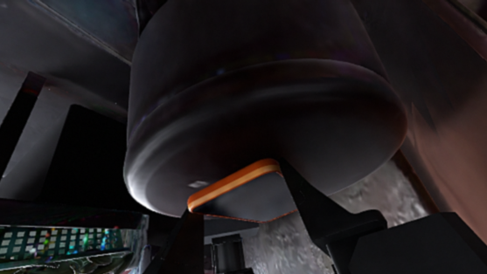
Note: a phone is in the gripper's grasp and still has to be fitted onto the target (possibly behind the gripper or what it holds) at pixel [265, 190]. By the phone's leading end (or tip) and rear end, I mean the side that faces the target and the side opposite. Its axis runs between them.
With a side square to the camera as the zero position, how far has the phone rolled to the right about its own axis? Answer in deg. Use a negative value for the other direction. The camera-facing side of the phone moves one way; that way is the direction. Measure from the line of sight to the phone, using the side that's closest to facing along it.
-17
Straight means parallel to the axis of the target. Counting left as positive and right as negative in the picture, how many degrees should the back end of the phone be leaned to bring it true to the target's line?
7°
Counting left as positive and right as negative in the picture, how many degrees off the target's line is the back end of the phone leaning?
-7°
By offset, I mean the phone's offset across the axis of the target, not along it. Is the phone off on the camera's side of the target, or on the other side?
the camera's side
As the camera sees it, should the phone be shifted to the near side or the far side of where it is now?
the far side
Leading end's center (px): [264, 195]
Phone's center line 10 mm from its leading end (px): [267, 204]
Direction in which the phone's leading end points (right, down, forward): [-0.28, -0.83, 0.48]
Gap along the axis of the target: 11.3 mm
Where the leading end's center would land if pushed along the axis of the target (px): [262, 185]
